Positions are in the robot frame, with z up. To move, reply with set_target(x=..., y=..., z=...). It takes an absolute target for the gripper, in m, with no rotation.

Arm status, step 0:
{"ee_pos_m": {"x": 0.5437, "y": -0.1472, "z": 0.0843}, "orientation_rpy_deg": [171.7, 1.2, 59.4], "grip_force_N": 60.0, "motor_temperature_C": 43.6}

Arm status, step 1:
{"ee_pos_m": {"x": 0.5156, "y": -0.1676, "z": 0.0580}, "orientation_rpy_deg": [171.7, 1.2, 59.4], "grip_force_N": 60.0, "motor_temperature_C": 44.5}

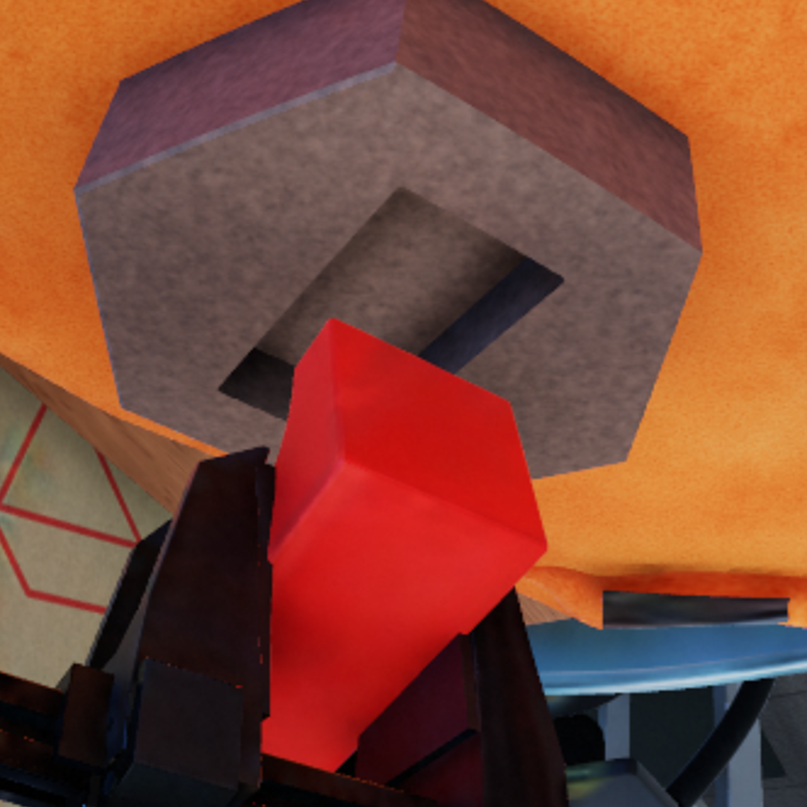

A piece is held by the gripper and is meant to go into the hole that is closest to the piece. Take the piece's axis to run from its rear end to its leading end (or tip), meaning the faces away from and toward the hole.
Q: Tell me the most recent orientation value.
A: [171.7, 1.2, 59.4]
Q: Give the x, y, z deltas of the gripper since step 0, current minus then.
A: {"x": -0.0281, "y": -0.0204, "z": -0.0263}
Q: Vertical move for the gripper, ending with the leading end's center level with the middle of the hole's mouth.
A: set_target(x=0.5156, y=-0.1676, z=0.0269)
